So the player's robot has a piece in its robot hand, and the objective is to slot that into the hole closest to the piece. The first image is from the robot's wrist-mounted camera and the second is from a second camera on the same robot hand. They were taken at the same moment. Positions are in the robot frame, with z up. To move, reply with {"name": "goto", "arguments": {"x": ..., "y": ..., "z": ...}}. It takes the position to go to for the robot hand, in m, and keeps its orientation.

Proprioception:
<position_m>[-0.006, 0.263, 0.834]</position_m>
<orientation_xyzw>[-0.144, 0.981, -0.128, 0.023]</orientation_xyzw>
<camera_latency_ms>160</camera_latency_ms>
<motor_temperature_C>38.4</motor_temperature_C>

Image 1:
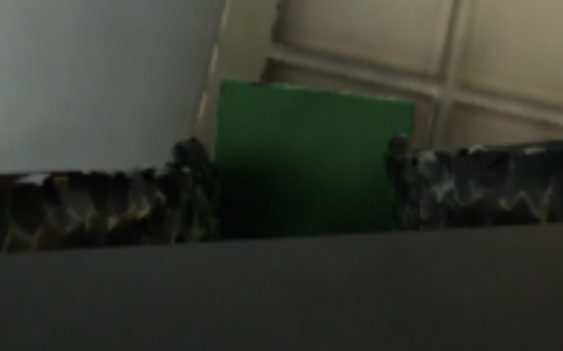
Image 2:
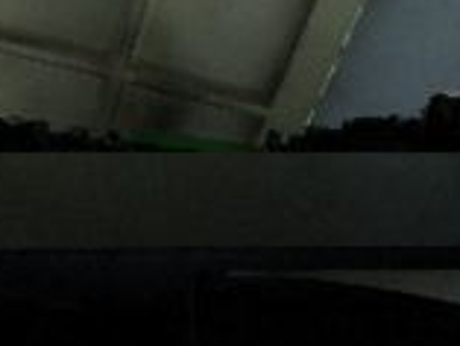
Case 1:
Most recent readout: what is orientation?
[-0.144, 0.981, -0.128, 0.023]

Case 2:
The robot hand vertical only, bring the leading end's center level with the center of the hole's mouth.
{"name": "goto", "arguments": {"x": -0.006, "y": 0.263, "z": 0.821}}
